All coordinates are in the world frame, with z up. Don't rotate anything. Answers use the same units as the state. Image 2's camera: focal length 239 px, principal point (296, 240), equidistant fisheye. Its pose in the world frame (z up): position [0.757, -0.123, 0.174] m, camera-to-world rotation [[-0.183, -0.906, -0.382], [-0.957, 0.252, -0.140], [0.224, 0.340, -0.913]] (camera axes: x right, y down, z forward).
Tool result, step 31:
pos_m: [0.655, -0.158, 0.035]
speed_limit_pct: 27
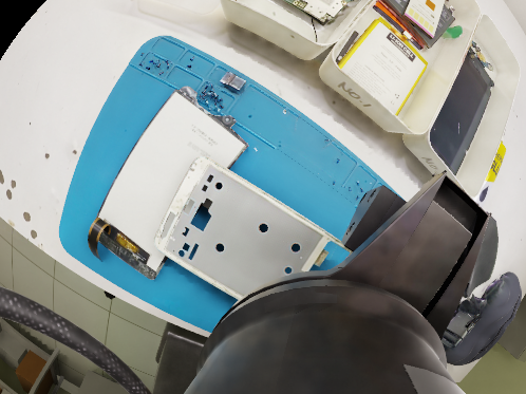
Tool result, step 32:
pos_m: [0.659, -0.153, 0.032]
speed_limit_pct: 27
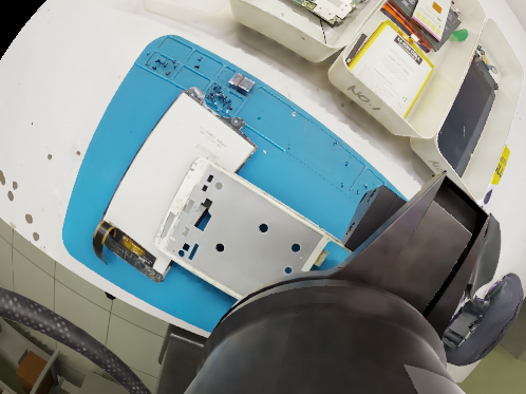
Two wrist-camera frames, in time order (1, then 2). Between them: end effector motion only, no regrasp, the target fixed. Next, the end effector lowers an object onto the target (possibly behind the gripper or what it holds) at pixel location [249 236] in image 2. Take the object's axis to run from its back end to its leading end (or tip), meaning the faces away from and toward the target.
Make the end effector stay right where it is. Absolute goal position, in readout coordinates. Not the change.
[0.659, -0.153, 0.032]
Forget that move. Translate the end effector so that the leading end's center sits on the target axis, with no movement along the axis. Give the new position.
[0.667, -0.147, 0.032]
